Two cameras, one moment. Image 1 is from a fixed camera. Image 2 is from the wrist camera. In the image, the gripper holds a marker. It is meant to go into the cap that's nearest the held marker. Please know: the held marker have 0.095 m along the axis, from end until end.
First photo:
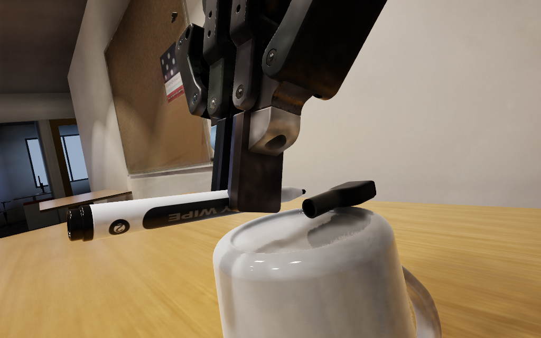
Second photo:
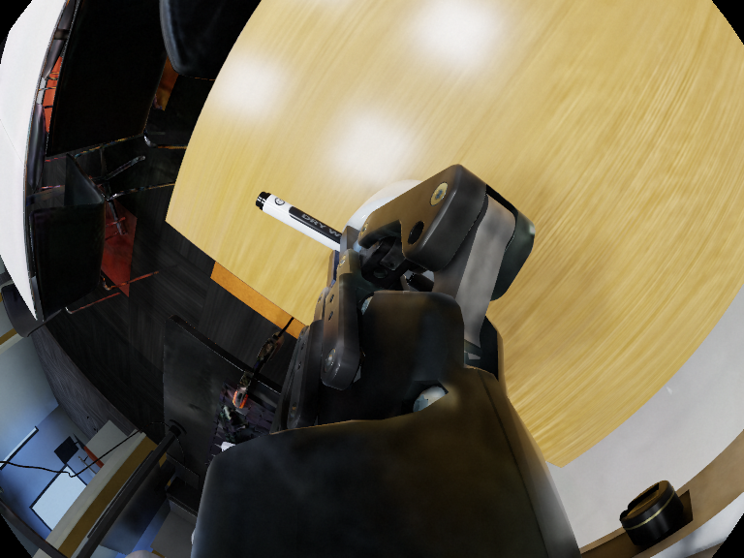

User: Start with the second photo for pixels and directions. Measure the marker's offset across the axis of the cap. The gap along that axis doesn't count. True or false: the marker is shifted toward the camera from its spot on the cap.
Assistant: True
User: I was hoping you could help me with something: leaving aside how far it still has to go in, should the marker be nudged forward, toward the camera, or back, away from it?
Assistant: back
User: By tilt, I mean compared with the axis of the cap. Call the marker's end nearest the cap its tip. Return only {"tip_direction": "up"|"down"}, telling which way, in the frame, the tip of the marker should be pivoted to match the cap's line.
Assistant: {"tip_direction": "down"}
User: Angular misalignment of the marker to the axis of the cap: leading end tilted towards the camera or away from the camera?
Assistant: Away
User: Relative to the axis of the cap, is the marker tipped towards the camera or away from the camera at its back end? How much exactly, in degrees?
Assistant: 8° towards
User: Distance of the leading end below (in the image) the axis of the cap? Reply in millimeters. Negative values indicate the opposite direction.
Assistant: 3.0
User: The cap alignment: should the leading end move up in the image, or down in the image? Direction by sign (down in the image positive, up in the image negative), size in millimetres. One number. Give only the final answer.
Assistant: -3.0
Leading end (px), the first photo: (306,191)
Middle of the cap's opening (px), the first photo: (309,208)
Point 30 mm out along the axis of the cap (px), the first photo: (262,228)
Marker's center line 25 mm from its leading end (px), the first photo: (265,197)
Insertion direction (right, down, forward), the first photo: [0.74, -0.19, 0.64]
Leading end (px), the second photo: (410,282)
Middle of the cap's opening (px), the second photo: (411,277)
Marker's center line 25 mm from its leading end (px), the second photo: (371,260)
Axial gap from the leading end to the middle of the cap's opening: 0.0 mm
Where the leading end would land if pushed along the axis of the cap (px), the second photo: (410,282)
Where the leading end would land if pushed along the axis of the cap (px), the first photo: (306,191)
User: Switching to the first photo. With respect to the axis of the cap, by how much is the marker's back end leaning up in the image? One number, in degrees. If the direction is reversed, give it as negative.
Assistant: 8
